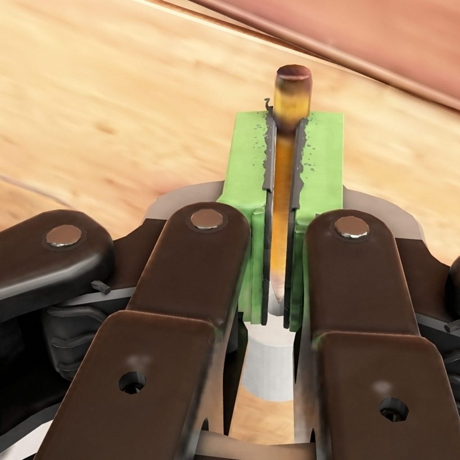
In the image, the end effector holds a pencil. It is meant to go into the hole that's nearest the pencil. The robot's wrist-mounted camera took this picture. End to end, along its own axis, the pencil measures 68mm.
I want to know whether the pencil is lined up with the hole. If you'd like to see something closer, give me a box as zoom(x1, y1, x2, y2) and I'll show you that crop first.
zoom(200, 210, 370, 380)
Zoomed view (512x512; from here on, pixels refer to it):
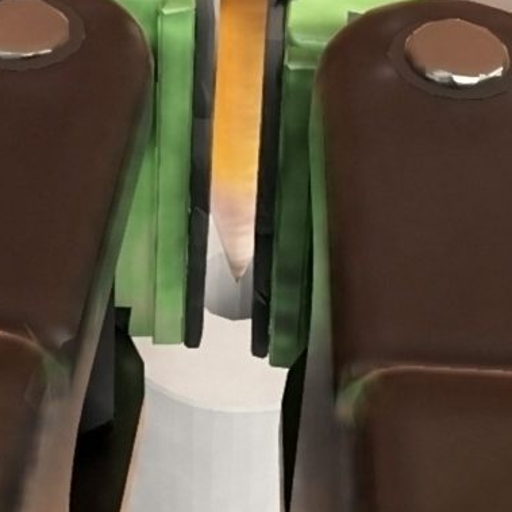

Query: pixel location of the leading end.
(236, 283)

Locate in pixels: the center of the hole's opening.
(237, 284)

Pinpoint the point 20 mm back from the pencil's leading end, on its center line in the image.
(246, 127)

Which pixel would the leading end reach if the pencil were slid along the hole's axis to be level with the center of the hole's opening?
(234, 347)

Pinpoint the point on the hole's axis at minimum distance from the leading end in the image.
(240, 220)

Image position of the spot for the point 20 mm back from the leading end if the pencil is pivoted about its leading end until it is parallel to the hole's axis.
(242, 130)

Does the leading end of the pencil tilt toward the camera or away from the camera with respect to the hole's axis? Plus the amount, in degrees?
1 deg toward

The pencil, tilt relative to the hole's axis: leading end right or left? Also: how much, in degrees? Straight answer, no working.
1 deg left

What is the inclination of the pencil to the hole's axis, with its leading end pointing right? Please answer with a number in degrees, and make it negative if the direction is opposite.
-1

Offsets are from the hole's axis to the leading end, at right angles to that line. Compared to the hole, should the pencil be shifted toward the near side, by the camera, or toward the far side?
Toward the far side, 7.4 mm.

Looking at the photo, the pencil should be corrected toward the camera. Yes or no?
No
